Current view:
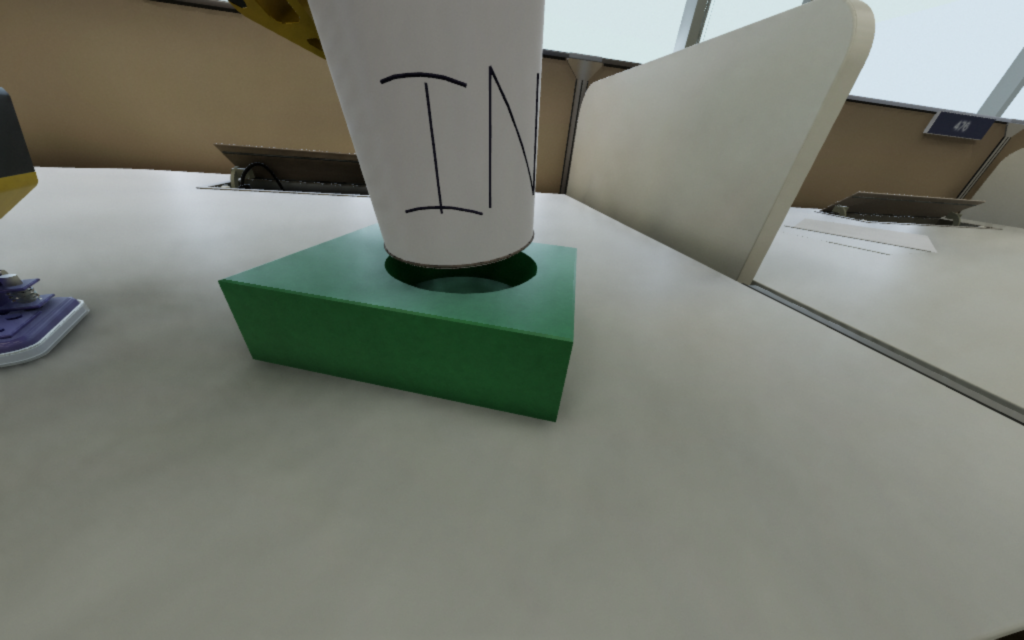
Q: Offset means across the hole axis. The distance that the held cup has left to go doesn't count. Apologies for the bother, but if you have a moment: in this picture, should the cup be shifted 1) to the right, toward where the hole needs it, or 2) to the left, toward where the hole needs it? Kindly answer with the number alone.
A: 1
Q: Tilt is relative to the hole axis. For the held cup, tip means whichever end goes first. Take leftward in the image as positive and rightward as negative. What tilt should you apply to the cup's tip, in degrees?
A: 6°
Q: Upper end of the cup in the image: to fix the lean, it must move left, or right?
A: right
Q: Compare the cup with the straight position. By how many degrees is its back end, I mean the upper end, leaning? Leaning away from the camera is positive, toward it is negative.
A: -5°
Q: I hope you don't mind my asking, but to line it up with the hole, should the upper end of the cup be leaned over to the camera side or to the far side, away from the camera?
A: Far side
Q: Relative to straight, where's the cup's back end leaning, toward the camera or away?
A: It's leaning toward the camera.
